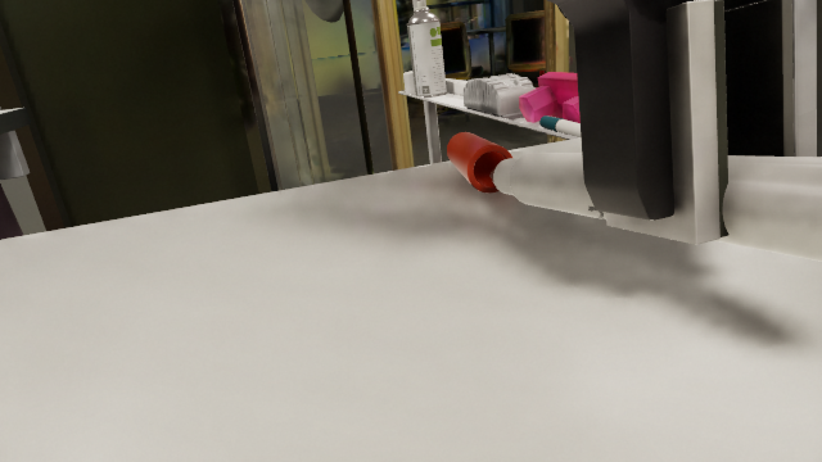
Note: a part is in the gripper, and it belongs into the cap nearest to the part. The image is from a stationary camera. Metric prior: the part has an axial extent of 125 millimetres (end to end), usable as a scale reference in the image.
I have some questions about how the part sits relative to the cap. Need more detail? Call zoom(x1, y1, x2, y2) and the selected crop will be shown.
zoom(400, 110, 530, 240)
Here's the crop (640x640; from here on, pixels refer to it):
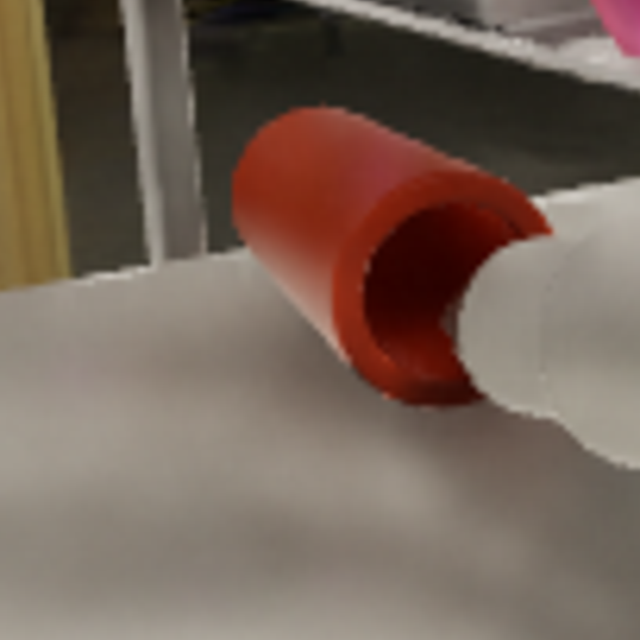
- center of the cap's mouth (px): (450, 293)
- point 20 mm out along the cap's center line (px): (551, 366)
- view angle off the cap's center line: 22.1°
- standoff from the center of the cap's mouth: 0.3 mm
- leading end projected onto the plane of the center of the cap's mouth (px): (447, 315)
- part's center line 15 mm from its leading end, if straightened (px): (521, 371)

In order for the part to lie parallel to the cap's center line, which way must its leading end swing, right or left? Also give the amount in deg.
8.7° right

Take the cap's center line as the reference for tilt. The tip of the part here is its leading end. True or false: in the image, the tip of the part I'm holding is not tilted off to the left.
False

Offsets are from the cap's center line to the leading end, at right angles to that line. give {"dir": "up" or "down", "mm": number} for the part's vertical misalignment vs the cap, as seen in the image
{"dir": "down", "mm": 1.5}

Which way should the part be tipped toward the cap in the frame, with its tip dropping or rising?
rising

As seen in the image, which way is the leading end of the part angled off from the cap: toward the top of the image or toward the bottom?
bottom
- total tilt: 13.3°
